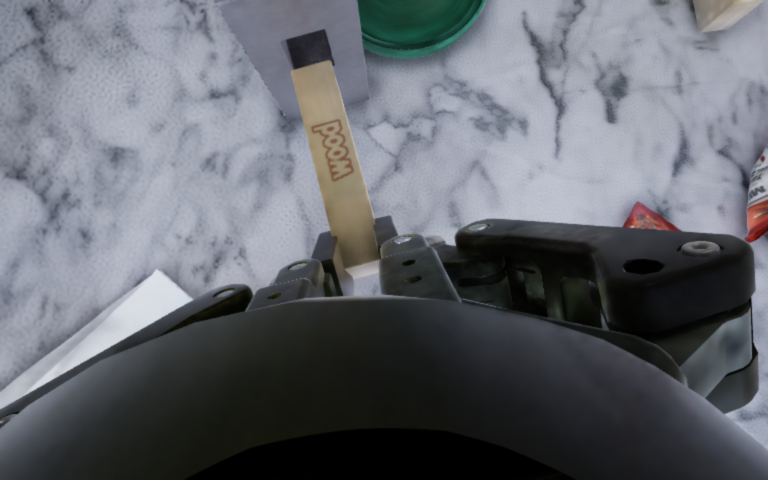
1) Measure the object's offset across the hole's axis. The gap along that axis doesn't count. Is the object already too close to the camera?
Yes
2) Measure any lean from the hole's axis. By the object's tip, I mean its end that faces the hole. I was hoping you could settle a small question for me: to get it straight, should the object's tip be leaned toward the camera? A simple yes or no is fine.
Yes
